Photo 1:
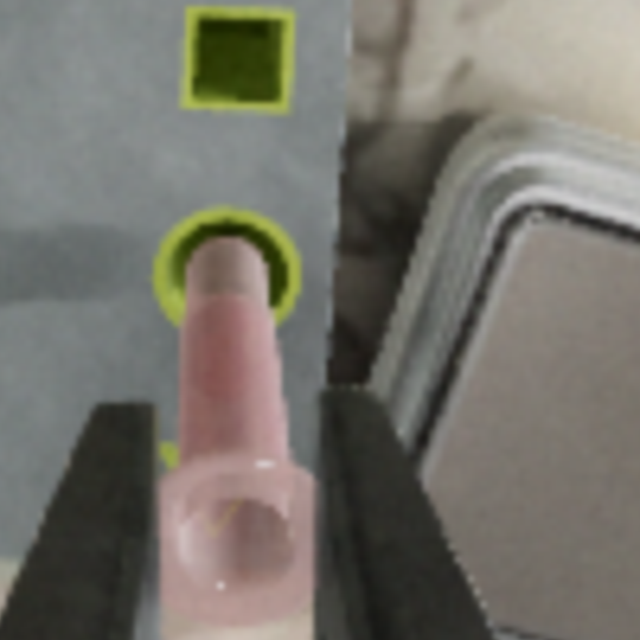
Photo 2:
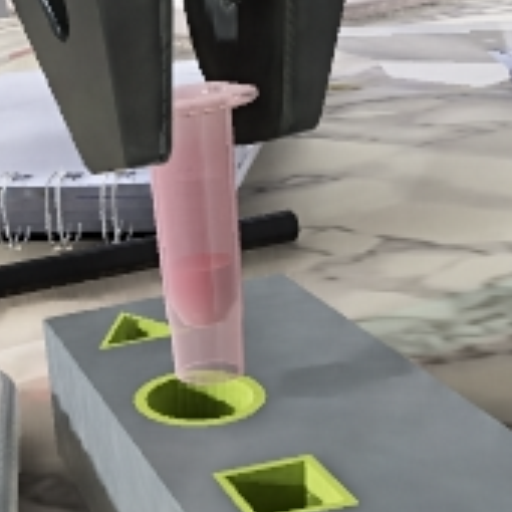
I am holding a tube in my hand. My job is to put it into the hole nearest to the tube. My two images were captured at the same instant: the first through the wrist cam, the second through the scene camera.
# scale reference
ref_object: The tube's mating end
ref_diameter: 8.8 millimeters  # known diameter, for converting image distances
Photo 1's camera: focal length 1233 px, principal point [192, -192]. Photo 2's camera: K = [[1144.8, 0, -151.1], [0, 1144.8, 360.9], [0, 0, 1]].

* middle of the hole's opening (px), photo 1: [227, 276]
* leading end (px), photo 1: [225, 271]
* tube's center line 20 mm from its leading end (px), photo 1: [231, 420]
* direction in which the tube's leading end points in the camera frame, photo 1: [0.00, -0.25, 0.97]
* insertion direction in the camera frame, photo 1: [0.01, -0.19, 0.98]
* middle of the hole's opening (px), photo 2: [198, 396]
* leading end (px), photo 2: [210, 372]
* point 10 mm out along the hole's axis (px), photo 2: [194, 321]
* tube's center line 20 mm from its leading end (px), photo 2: [195, 206]
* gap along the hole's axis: 5 mm
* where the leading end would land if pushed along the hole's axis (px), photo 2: [212, 407]
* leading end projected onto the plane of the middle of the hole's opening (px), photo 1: [224, 246]
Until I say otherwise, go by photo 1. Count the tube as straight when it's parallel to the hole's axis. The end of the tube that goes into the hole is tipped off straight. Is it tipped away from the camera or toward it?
toward
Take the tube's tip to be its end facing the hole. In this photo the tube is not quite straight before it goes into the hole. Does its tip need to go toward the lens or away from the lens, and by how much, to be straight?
Away from the lens, 4°
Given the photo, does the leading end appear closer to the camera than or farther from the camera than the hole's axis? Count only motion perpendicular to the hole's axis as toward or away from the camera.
closer
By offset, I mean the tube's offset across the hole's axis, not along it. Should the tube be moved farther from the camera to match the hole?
Yes
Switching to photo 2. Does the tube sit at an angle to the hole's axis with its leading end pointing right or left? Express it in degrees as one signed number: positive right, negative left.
2
